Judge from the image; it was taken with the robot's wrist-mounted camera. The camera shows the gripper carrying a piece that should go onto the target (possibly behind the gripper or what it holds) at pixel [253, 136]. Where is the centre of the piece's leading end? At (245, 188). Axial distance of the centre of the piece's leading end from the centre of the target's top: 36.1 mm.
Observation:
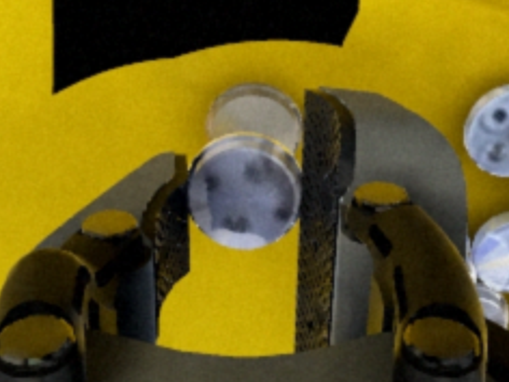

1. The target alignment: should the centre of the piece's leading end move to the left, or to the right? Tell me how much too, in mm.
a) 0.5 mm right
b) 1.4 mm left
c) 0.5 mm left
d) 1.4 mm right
d
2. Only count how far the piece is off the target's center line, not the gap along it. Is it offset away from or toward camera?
Toward
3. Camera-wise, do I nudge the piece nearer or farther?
farther
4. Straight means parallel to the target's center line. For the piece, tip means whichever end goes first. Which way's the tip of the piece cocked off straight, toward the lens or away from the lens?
Away
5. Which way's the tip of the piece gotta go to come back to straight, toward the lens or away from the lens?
Toward
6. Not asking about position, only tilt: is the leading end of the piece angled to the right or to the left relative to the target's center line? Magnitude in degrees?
1.0° right
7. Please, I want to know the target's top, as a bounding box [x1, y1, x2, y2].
[209, 95, 297, 174]
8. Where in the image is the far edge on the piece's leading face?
(242, 242)
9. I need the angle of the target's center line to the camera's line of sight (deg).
25.7
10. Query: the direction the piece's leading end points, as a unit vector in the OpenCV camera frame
[0.01, -0.32, 0.95]
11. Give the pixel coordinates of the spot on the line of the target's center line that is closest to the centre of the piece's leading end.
(251, 207)
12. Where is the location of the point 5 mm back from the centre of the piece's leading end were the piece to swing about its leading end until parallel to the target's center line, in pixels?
(244, 200)
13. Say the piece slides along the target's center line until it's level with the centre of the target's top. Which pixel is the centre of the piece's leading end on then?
(248, 119)
